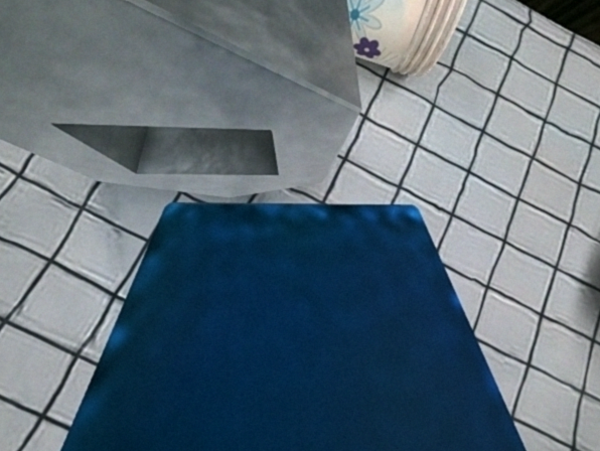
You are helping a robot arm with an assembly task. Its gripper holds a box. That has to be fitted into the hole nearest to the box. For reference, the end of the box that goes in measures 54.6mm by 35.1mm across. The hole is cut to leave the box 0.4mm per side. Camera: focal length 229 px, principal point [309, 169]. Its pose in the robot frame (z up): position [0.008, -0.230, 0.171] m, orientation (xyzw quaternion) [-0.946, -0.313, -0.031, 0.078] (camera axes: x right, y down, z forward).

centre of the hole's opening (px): [193, 156]
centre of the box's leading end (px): [296, 237]
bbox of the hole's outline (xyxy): [49, 123, 278, 175]
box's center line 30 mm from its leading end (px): [301, 392]
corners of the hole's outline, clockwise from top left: [49, 123], [276, 130], [278, 175], [135, 174]
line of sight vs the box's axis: 64°
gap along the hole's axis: 27.2 mm
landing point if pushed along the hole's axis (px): [296, 146]
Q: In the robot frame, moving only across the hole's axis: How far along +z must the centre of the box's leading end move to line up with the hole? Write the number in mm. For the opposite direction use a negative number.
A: -8.1
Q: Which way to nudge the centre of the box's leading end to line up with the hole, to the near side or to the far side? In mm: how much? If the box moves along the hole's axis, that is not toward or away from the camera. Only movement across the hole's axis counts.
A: far side, 14.5 mm
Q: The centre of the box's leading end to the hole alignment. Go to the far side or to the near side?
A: far side
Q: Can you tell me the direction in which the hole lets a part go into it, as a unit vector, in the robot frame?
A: [-0.58, 0.78, -0.25]
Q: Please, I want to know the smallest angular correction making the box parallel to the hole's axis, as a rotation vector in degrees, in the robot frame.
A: [17, 13, 0]
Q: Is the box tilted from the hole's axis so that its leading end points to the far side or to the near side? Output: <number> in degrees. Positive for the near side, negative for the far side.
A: -21
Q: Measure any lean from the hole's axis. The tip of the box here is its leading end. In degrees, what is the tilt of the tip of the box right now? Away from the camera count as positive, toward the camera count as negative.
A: +21°
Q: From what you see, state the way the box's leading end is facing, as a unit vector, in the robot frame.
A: [-0.48, 0.66, -0.58]
